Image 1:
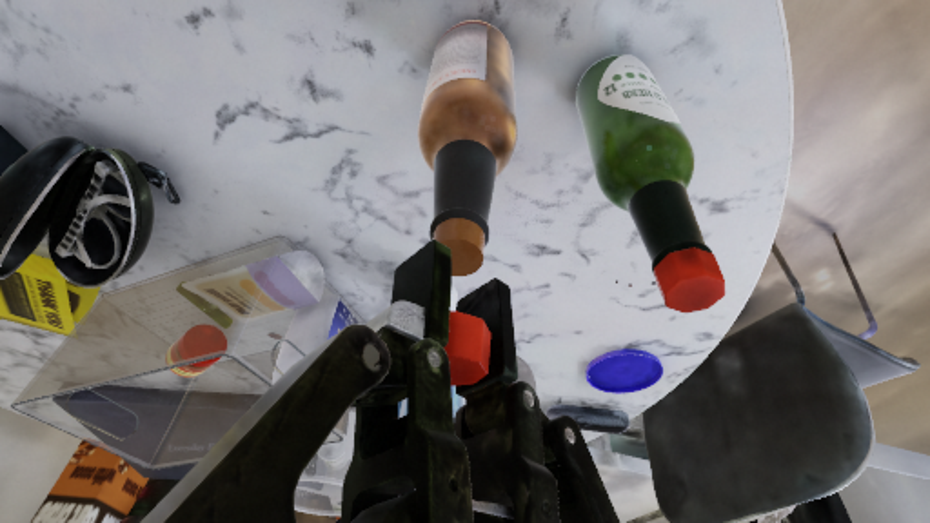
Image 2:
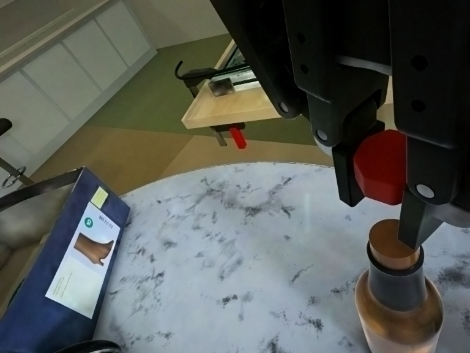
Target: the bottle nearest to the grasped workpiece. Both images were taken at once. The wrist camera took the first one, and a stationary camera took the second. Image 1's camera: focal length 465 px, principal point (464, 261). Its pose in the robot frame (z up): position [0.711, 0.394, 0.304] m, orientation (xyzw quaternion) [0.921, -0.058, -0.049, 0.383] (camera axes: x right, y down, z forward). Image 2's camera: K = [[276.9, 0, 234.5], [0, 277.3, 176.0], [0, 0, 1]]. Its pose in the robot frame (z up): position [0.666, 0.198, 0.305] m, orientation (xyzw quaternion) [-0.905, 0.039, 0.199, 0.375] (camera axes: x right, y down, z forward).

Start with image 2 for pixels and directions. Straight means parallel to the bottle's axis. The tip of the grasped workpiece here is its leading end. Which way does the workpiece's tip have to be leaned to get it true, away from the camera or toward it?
Toward

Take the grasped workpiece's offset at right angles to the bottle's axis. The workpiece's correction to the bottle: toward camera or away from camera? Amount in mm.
Toward camera, 4 mm.

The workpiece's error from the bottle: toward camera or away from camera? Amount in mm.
Away from camera, 4 mm.
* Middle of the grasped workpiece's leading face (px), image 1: (452, 330)
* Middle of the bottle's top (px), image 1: (457, 258)
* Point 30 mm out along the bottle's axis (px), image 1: (452, 321)
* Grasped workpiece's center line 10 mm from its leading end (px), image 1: (450, 359)
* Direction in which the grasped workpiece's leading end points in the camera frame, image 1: [0.04, -0.80, 0.60]
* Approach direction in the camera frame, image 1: [0.05, -0.71, 0.70]
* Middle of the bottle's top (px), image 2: (393, 237)
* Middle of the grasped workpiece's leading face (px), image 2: (391, 176)
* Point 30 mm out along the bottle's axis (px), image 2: (391, 196)
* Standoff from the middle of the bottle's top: 37 mm
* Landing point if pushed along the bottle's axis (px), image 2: (393, 229)
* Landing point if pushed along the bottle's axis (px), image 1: (458, 250)

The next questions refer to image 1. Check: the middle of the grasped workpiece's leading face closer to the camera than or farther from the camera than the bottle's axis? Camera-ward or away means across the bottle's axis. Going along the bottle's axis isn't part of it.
Closer

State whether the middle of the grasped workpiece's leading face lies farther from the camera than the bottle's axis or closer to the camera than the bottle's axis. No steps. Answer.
Closer

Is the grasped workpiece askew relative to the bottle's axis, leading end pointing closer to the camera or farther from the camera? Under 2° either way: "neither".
Closer
